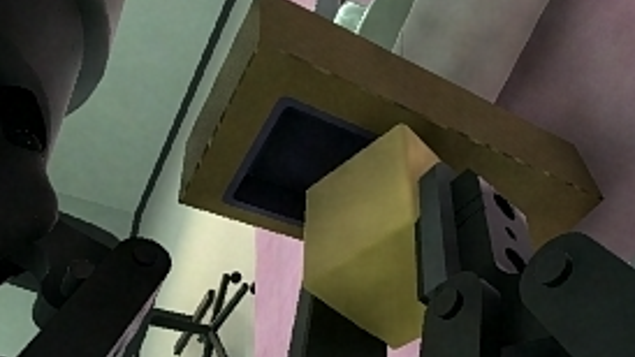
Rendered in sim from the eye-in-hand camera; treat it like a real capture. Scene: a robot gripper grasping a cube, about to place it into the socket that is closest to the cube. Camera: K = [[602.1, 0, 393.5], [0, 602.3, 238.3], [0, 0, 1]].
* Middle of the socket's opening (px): (318, 177)
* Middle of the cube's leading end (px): (393, 194)
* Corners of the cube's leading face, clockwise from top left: (304, 189), (402, 117), (480, 199), (386, 256)
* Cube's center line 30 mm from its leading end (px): (400, 281)
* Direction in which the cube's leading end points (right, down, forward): [-0.05, -0.69, 0.72]
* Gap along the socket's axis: 6 mm
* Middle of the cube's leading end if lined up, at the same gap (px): (319, 193)
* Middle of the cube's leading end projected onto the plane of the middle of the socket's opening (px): (390, 177)
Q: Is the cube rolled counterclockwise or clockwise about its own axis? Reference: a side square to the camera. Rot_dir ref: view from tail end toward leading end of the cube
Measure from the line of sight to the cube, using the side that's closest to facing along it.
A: Counterclockwise
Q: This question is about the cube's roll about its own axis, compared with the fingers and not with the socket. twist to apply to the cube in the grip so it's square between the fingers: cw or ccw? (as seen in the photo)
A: ccw
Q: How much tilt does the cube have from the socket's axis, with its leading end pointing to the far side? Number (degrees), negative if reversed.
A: +4.0
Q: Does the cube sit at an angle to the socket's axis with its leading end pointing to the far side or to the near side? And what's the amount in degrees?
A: Far side, 4.0 deg
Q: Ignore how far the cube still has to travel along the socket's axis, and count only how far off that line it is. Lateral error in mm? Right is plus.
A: 18 mm
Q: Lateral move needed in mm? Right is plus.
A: -18 mm
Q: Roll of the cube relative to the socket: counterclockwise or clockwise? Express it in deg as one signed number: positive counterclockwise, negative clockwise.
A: -18.4
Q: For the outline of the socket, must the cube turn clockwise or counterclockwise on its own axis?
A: Counterclockwise
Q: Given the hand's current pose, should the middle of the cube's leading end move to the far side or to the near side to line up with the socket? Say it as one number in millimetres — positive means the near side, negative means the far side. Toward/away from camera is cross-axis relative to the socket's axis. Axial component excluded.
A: +4
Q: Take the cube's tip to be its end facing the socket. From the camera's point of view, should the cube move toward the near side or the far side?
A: Toward the near side.
